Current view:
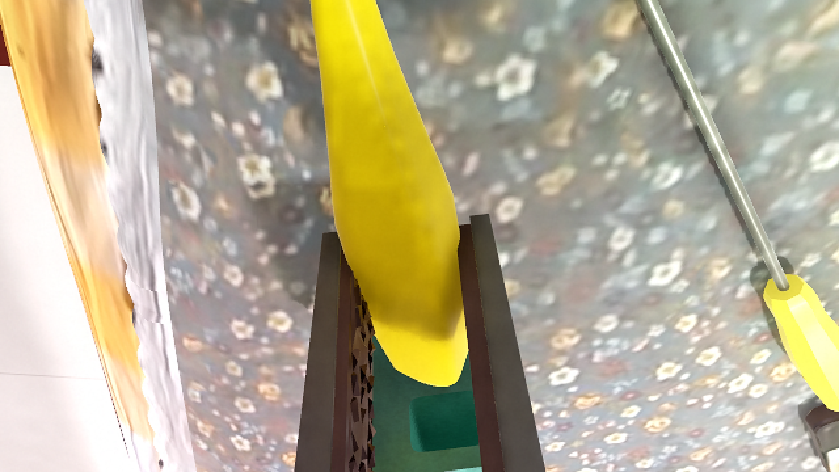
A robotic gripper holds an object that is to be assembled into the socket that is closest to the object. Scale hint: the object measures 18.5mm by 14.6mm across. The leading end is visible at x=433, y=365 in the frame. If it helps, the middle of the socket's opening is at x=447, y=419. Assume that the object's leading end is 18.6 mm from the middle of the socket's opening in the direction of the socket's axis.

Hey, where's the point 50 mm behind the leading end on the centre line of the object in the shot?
x=404, y=246
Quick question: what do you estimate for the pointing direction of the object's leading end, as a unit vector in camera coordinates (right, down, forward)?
[0.13, 0.62, 0.78]
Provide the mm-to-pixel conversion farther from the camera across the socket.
3.4
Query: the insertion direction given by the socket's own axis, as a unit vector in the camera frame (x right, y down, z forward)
[0.14, 0.77, 0.62]
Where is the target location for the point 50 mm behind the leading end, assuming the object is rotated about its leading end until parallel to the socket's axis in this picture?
x=400, y=204
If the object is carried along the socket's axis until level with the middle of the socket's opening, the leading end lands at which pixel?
x=442, y=407
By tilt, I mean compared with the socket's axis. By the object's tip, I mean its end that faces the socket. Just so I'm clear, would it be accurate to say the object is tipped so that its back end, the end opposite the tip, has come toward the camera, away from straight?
Yes
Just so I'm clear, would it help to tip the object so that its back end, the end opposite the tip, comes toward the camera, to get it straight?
No
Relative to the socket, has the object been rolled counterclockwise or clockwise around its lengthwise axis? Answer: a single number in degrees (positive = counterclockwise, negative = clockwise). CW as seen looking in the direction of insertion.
-25.6
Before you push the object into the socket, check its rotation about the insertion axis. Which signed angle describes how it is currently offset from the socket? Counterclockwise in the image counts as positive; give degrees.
-25.6°
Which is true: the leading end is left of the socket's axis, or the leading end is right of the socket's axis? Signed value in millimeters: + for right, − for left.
-0.8
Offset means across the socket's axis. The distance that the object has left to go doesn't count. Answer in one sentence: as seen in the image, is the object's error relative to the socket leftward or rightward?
Its error is leftward.
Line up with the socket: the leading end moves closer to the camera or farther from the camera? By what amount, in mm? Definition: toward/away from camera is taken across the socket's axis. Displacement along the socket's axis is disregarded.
Closer, 3.9 mm
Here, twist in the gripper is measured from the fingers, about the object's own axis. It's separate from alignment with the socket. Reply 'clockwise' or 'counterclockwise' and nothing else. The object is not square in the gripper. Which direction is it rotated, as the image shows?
clockwise
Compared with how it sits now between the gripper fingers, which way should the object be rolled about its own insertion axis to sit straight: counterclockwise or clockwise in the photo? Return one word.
counterclockwise
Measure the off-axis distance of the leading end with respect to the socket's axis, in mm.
4.0 mm
